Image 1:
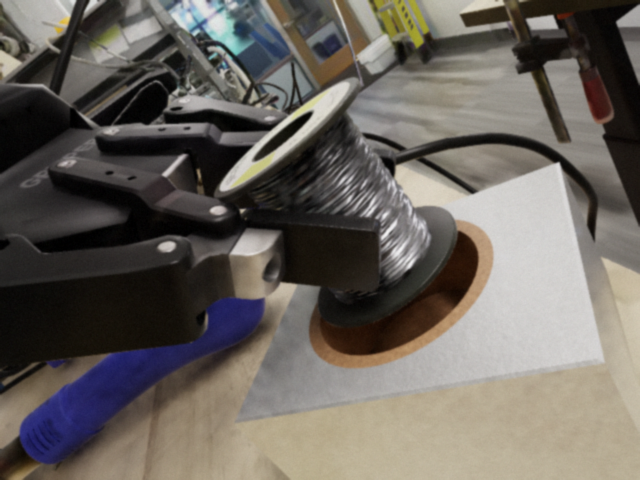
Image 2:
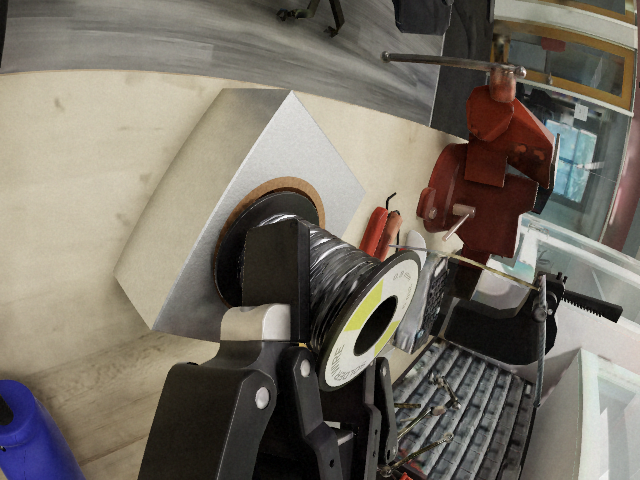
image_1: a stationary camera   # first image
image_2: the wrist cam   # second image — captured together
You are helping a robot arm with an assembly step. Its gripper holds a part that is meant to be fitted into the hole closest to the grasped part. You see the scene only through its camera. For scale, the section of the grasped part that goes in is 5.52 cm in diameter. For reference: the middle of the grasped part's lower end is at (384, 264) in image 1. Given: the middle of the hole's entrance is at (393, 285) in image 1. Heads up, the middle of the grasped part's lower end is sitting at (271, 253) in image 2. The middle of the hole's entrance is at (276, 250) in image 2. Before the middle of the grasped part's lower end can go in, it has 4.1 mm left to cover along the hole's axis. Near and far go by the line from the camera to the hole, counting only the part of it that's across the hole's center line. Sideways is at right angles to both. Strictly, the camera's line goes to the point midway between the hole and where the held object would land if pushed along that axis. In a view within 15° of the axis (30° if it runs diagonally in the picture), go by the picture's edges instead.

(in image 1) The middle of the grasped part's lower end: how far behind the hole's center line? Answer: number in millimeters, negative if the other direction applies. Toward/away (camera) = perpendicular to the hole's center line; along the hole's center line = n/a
7.5

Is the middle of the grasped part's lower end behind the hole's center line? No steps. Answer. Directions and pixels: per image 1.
Yes

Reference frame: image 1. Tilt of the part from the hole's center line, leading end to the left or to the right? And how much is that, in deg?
Right, 4.3 degrees

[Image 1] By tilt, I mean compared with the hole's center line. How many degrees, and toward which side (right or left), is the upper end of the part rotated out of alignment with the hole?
4.3° to the left

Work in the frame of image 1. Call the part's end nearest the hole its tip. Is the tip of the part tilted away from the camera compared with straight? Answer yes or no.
no

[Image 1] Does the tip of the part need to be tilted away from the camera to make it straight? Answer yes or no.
yes
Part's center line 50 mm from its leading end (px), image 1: (292, 150)
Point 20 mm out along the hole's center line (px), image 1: (362, 240)
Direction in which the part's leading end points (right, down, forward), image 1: [0.61, 0.71, 0.35]
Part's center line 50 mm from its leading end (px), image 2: (365, 319)
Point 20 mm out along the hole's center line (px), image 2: (309, 268)
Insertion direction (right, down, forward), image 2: [-0.75, -0.35, 0.56]
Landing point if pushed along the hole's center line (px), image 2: (264, 249)
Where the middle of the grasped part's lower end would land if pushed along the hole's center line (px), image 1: (390, 273)
